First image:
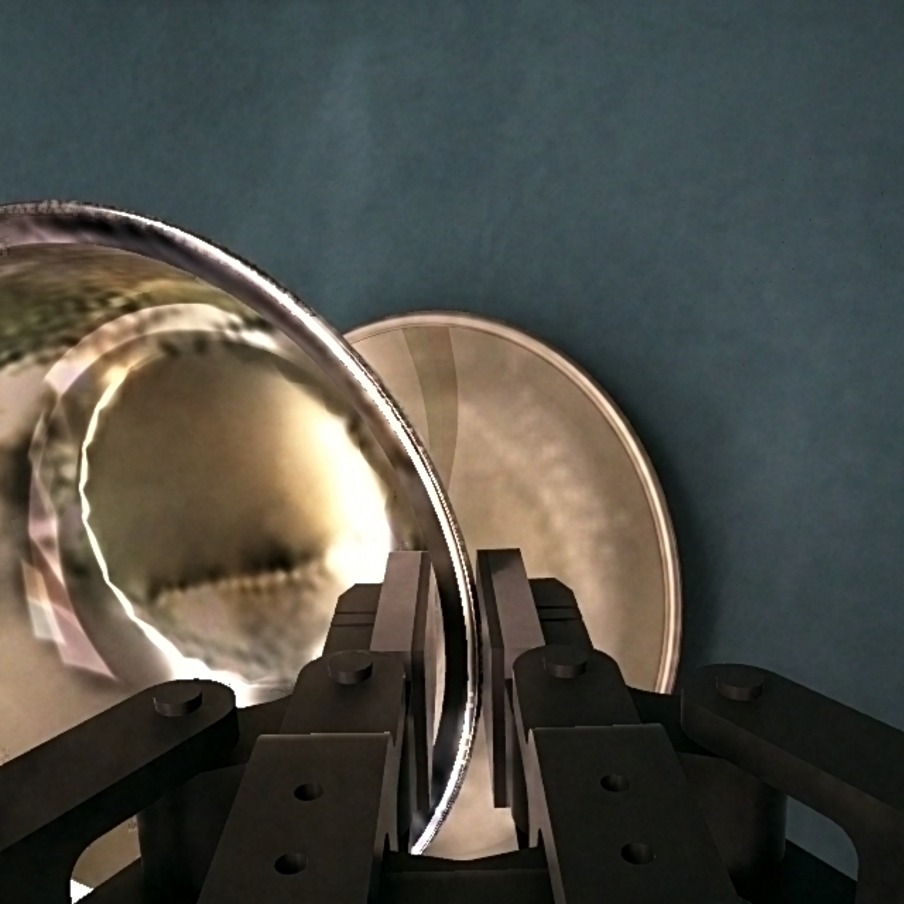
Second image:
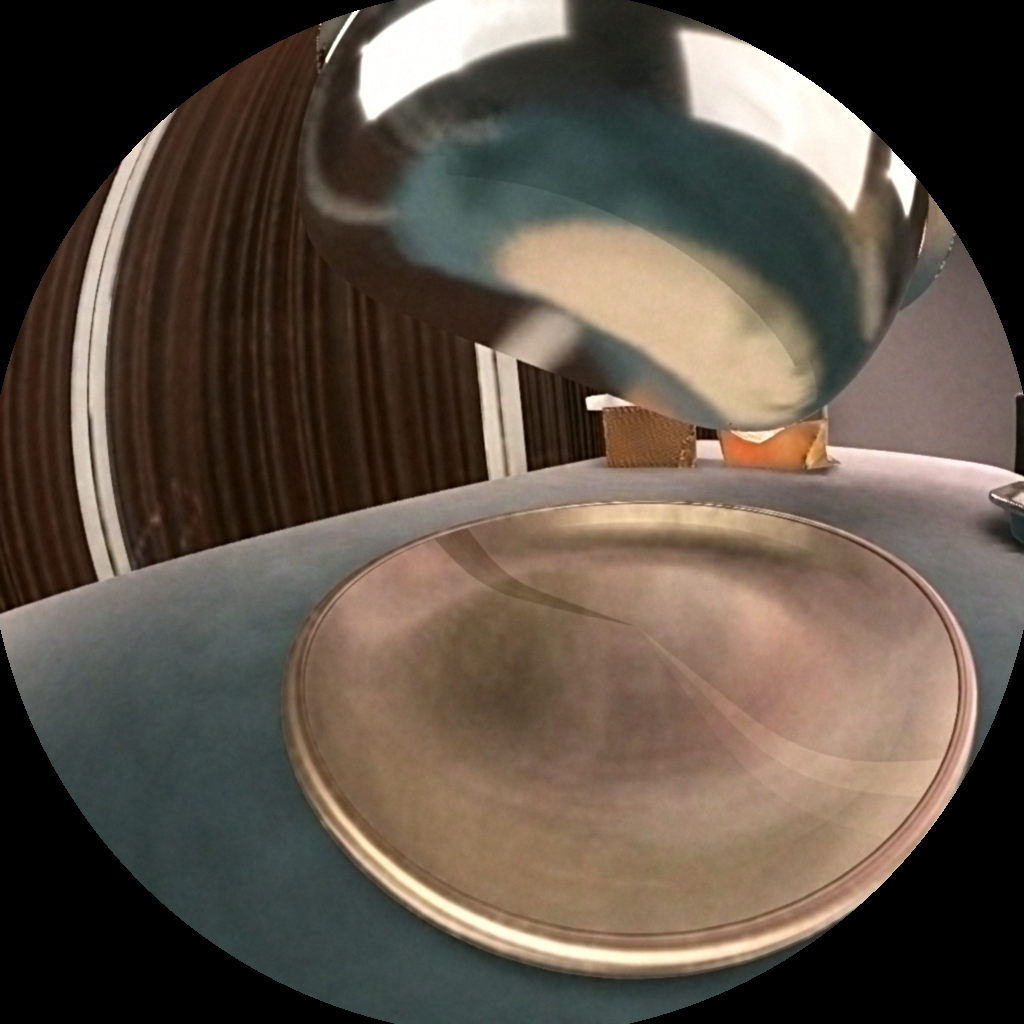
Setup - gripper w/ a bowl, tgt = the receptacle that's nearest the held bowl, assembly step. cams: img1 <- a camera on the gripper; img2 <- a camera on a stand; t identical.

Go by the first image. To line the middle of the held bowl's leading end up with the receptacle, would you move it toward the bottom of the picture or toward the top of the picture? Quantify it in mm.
Down, 14.3 mm
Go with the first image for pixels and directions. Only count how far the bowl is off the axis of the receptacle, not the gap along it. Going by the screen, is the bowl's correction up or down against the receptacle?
The correction is down on the screen.
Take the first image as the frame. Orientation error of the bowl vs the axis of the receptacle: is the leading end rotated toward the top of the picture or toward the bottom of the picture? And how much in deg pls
Up, 23.3°
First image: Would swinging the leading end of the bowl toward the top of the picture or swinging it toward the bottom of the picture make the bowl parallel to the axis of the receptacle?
Down
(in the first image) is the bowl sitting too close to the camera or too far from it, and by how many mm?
too far from the camera, 9.5 mm
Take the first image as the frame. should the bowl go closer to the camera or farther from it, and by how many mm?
closer to the camera, 9.5 mm
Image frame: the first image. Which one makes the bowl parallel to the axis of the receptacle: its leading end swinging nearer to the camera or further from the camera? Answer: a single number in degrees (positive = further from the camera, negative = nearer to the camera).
-13.9
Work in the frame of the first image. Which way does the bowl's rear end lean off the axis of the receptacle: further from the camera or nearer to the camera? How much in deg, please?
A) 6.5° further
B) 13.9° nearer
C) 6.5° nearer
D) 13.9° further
B
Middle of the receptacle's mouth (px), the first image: [395, 597]
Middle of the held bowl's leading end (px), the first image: [235, 520]
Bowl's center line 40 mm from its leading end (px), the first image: [112, 602]
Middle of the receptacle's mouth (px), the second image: [640, 569]
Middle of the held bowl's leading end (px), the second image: [540, 351]
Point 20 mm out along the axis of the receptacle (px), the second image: [640, 471]
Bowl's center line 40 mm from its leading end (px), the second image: [609, 189]
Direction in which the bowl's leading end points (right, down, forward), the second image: [-0.36, 0.88, 0.31]
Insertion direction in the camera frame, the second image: [0.09, 0.97, 0.23]
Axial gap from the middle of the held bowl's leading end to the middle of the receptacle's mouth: 44.0 mm
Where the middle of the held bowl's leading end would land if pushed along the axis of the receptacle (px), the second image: [557, 573]
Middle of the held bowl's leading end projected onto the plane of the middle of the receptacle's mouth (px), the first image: [367, 534]
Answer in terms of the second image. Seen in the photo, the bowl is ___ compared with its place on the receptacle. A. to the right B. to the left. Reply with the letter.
B
